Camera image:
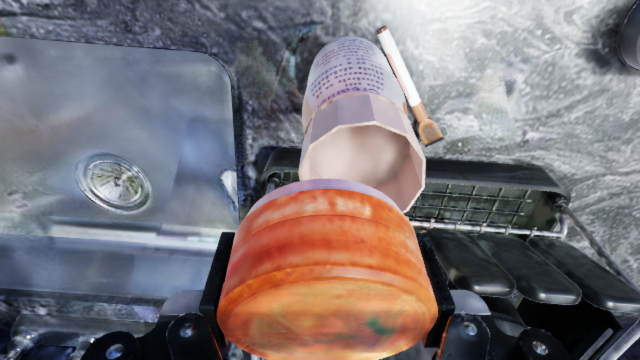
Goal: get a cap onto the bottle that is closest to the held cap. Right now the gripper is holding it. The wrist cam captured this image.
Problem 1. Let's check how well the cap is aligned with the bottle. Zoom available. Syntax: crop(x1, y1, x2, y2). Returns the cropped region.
crop(230, 20, 570, 360)
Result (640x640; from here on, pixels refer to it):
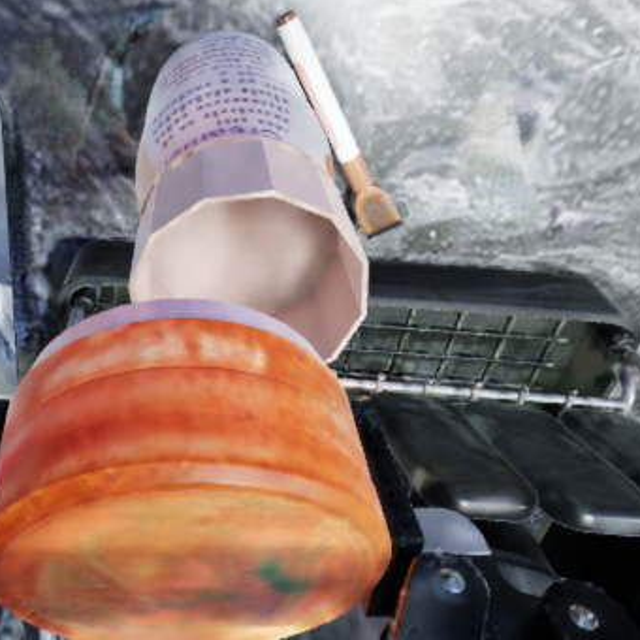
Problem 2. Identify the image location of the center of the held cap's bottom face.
(177, 407)
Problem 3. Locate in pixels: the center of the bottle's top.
(248, 300)
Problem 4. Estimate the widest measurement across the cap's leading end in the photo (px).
307 px
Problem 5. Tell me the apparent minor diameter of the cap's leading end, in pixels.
189 px
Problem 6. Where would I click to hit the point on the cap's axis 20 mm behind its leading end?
(179, 490)
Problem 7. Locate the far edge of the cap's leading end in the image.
(185, 485)
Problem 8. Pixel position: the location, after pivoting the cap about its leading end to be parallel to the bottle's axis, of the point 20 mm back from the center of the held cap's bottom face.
(174, 479)
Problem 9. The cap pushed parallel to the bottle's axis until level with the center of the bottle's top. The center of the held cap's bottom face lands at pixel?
(181, 300)
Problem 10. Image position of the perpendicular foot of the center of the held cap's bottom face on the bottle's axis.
(260, 408)
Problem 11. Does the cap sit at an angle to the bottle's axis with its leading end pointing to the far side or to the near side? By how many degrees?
Near side, 10°
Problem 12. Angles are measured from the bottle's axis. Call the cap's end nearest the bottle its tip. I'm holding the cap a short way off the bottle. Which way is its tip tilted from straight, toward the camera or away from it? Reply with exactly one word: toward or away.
toward
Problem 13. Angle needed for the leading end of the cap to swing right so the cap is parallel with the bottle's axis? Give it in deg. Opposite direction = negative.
2
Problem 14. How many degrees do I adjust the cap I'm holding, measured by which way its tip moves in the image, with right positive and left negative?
2°
